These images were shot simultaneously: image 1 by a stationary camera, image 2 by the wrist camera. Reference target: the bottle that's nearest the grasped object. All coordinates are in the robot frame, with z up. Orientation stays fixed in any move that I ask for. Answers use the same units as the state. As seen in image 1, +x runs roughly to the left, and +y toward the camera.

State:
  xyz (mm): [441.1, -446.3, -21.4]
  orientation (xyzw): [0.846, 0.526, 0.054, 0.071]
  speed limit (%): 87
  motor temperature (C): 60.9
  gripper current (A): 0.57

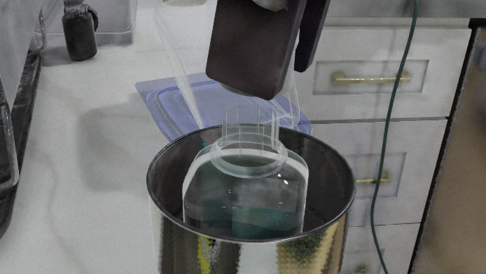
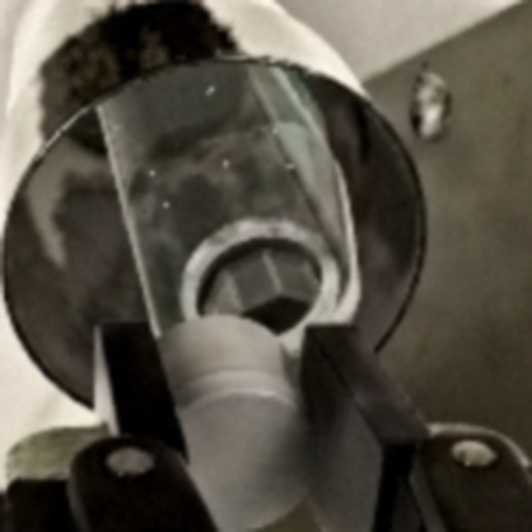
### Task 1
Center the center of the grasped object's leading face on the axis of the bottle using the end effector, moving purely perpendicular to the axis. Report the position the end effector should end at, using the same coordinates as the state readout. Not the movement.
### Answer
[443.0, -435.3, -21.4]
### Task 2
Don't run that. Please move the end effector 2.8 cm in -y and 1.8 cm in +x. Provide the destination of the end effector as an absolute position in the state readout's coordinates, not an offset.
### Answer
[459.1, -474.3, -21.4]
